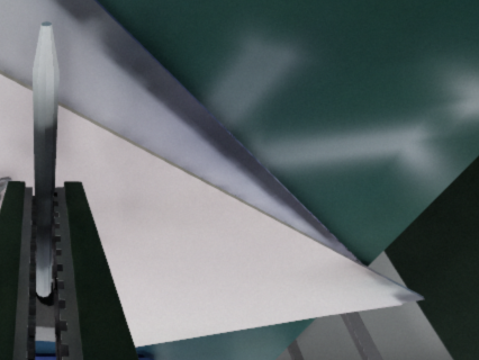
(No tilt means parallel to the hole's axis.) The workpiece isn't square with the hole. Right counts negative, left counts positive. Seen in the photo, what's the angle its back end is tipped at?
1.5°
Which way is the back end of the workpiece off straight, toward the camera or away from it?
Away from the camera, by 7.8°.
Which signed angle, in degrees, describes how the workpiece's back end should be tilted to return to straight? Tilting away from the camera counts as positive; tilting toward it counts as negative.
-7.8°
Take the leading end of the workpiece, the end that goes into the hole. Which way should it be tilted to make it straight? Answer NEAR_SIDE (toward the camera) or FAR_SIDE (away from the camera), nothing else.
FAR_SIDE
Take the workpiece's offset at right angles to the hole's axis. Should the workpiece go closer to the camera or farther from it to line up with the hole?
Farther
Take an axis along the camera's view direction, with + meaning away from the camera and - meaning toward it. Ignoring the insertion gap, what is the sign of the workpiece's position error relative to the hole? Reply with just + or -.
-
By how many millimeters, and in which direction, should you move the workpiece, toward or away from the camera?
6.7 mm away from the camera
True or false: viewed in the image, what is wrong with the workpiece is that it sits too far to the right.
False
